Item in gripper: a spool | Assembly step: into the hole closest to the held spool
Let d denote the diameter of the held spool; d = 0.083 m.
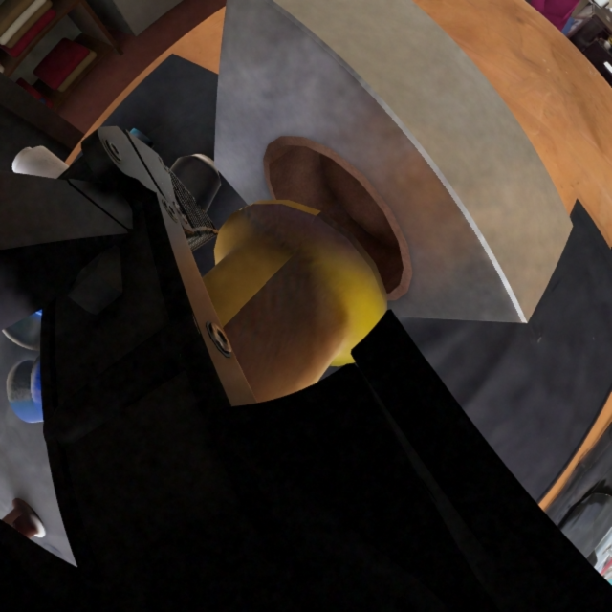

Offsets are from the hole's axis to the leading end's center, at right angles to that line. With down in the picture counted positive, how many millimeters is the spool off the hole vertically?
11.9 mm
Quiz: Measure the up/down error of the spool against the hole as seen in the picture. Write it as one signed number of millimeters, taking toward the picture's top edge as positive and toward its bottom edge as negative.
-11.9 mm
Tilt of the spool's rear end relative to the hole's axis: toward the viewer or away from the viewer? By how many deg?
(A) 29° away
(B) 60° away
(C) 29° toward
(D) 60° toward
C
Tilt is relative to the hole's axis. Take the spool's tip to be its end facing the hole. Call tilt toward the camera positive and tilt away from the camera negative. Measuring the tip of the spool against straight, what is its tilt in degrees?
-29°
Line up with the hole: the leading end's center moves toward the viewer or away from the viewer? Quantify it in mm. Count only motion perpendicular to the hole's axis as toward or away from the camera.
away, 0.6 mm
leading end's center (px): (294, 291)
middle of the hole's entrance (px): (329, 225)
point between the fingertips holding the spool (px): (242, 321)
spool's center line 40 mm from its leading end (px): (238, 354)
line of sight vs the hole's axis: 65°
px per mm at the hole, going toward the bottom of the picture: 2.1
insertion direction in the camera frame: [0.72, -0.66, 0.21]
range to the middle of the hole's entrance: 14.5 cm
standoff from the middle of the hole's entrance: 33.2 mm
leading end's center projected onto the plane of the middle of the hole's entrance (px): (346, 244)
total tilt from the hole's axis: 29°
